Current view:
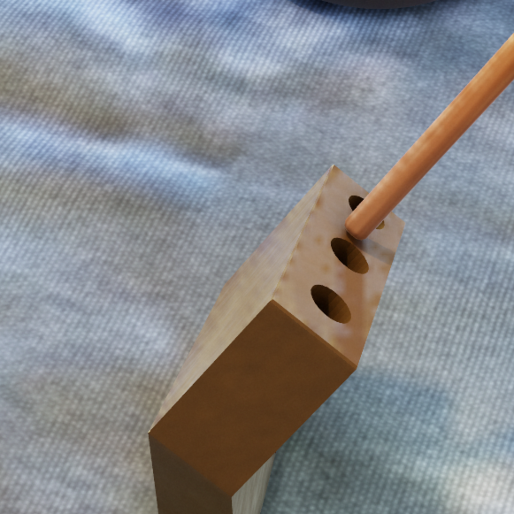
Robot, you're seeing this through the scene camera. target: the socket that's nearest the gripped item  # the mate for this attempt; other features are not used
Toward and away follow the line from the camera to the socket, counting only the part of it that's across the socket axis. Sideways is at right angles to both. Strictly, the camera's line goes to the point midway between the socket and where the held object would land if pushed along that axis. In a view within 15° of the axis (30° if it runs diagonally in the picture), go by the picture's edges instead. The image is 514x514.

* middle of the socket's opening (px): (349, 255)
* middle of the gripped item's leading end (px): (351, 233)
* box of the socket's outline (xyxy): [330, 237, 368, 274]
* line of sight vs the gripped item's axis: 81°
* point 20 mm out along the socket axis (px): (412, 188)
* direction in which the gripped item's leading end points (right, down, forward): [-0.67, 0.73, 0.15]
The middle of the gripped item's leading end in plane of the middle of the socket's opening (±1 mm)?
yes
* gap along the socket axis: 1 mm
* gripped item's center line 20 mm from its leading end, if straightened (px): (413, 166)
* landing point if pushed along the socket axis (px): (349, 236)
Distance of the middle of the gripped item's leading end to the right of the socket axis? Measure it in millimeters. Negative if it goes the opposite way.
-3
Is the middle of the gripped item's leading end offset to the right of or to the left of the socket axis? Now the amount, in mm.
3 mm left
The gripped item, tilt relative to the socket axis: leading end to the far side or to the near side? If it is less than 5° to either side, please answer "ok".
near side
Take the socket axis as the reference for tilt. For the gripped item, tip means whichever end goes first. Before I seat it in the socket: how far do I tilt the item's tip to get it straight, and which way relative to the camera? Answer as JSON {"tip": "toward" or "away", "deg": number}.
{"tip": "away", "deg": 16}
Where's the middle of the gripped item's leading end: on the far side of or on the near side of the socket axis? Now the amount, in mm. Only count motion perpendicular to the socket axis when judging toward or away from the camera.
7 mm to the far side
